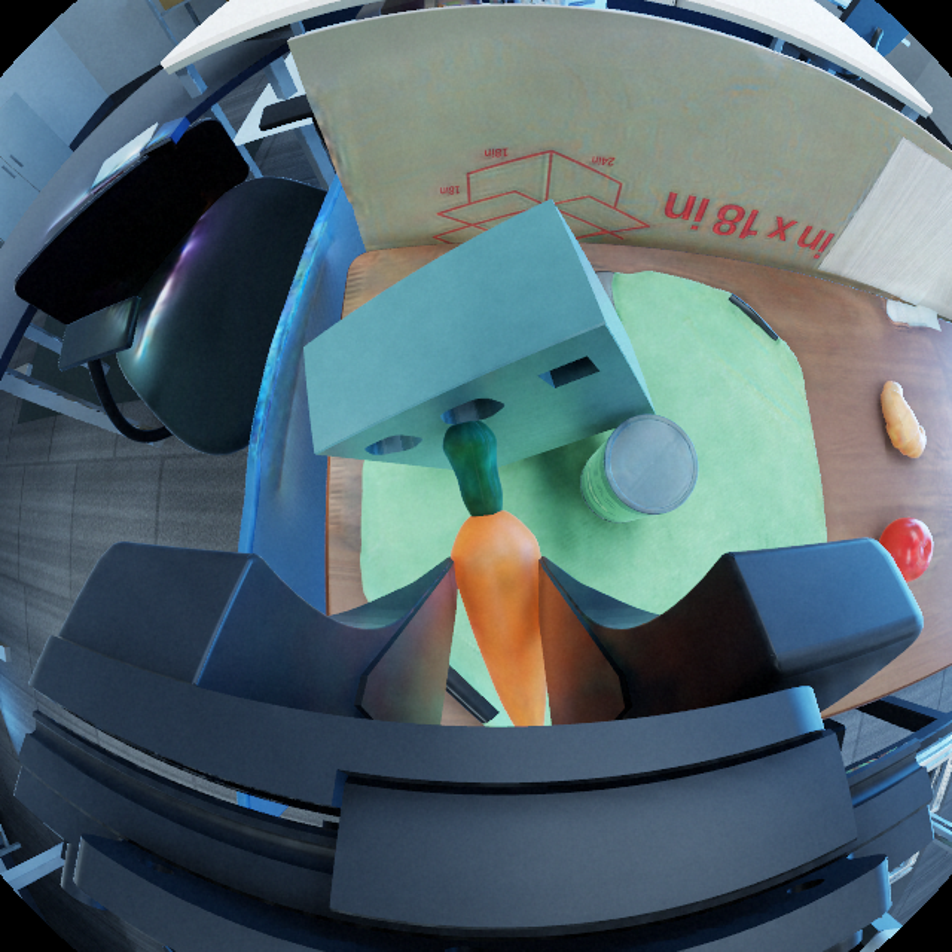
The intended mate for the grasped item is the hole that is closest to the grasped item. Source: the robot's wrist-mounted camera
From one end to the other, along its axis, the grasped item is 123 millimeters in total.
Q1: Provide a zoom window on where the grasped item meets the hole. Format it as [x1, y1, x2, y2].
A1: [300, 330, 610, 640]
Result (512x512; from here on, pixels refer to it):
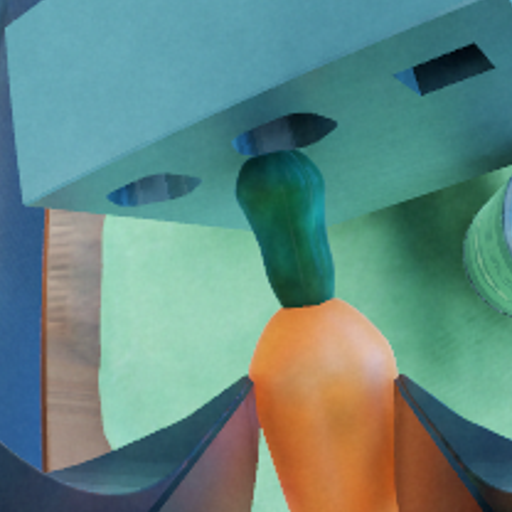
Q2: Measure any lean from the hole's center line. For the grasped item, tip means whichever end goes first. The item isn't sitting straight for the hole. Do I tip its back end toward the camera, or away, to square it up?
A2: Toward
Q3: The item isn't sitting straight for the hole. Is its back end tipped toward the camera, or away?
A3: Away
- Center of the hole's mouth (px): [285, 135]
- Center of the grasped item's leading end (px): [270, 152]
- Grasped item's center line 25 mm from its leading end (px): [300, 278]
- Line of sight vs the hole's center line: 71°
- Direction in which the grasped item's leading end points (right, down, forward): [-0.23, -0.97, -0.04]
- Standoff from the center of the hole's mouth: 2 mm
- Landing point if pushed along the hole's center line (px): [268, 144]
